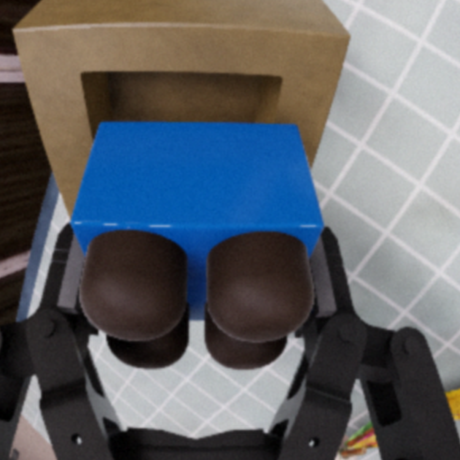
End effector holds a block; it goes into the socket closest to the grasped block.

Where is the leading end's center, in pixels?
(198, 189)
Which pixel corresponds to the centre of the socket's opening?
(180, 149)
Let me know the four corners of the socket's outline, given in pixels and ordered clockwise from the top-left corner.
(79, 71), (283, 76), (256, 206), (106, 202)
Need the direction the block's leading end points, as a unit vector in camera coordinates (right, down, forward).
[-0.01, -0.70, 0.71]
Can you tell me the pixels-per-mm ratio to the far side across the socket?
2.1
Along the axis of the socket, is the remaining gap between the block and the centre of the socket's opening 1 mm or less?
no
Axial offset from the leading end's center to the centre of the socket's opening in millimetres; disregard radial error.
8.9 mm
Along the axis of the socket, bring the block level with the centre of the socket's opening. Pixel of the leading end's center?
(198, 171)
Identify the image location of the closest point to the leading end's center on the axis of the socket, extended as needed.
(179, 166)
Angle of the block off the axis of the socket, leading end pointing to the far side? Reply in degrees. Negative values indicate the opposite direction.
-1
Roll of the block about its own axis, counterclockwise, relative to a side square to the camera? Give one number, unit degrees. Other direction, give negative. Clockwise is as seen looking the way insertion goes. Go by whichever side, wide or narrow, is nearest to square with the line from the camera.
0
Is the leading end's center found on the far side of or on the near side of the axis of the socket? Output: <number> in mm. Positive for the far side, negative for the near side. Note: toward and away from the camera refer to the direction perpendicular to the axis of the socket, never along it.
11.1
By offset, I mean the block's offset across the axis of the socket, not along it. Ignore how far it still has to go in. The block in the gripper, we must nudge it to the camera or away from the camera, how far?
To the camera, 11.1 mm.
